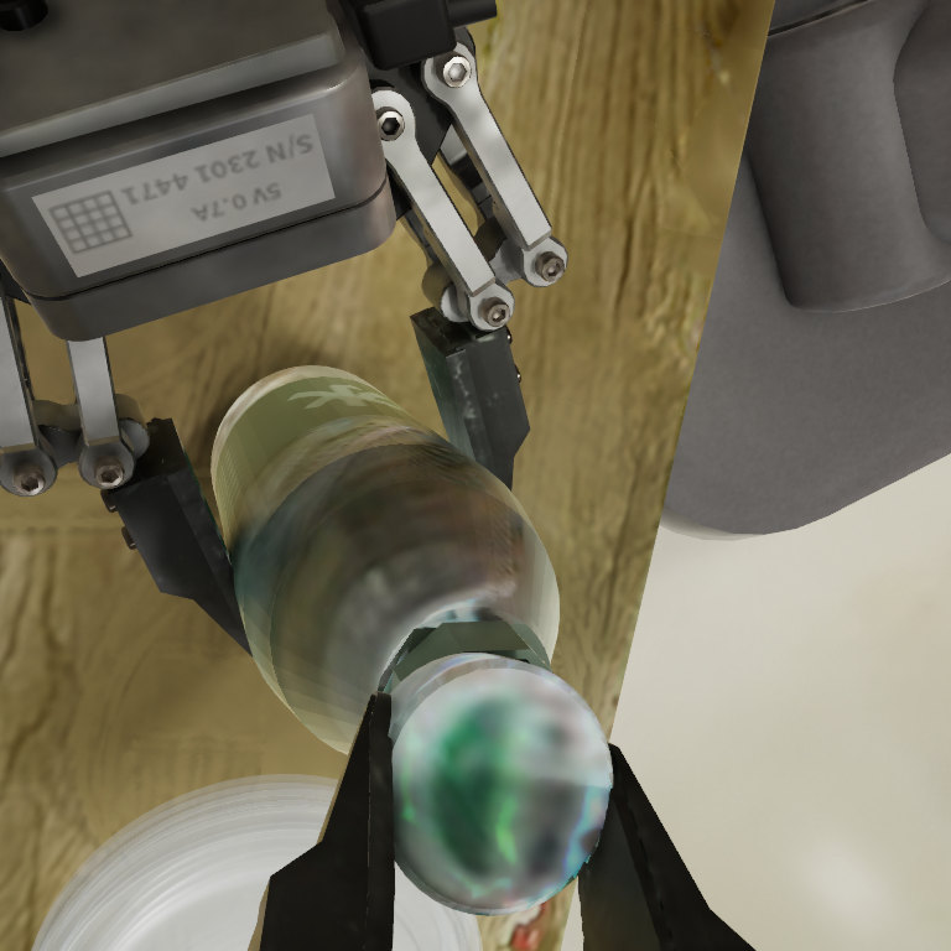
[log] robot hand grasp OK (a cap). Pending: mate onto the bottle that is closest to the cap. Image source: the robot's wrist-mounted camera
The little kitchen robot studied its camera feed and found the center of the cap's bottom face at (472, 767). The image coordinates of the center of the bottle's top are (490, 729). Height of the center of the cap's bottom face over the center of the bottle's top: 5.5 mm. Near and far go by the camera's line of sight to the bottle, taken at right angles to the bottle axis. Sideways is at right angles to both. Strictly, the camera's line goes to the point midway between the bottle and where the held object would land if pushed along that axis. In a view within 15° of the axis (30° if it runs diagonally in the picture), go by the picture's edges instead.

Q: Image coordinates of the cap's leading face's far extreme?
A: (535, 859)
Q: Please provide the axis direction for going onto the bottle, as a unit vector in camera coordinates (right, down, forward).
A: [-0.29, -0.24, 0.93]
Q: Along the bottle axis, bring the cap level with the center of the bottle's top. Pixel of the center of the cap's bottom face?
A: (460, 747)
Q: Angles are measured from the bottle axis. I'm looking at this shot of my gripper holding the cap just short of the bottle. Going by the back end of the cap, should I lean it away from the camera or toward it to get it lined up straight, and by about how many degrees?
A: Away from the camera, 17°
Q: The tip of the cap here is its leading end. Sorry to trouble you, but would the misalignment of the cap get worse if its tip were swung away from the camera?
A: Yes
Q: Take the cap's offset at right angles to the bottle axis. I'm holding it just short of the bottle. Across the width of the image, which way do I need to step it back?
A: To the right.
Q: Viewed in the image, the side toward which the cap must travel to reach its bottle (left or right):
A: Right
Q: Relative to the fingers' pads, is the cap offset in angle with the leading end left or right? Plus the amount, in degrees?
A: 0°
